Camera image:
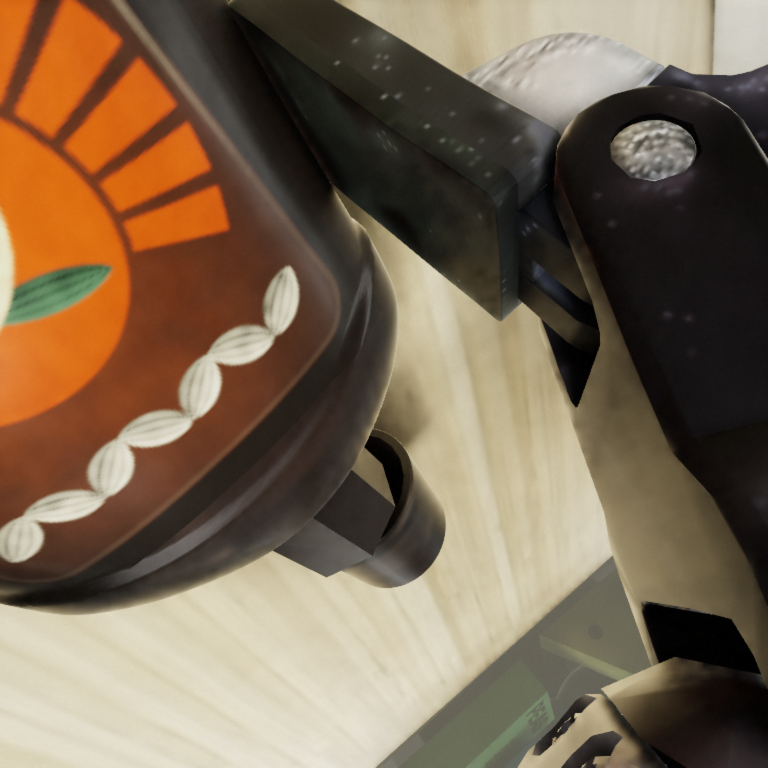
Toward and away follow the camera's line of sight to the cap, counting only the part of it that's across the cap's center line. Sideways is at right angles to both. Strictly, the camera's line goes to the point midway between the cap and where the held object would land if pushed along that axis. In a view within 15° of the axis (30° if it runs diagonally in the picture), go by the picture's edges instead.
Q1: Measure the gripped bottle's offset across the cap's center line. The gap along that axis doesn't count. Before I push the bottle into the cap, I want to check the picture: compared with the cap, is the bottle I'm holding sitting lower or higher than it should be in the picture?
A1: lower
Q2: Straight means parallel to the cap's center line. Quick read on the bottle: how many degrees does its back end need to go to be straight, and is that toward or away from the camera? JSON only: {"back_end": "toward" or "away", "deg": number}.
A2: {"back_end": "away", "deg": 2}
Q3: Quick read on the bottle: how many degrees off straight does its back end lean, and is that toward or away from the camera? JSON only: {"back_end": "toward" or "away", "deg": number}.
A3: {"back_end": "toward", "deg": 2}
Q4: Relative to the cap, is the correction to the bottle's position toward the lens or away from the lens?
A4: Away from the lens
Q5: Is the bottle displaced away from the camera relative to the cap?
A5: No
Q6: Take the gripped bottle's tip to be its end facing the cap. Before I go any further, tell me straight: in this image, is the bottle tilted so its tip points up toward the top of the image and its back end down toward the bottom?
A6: Yes
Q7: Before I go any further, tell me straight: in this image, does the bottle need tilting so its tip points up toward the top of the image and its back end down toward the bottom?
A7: No
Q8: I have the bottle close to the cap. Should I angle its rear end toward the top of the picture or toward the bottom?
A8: Top
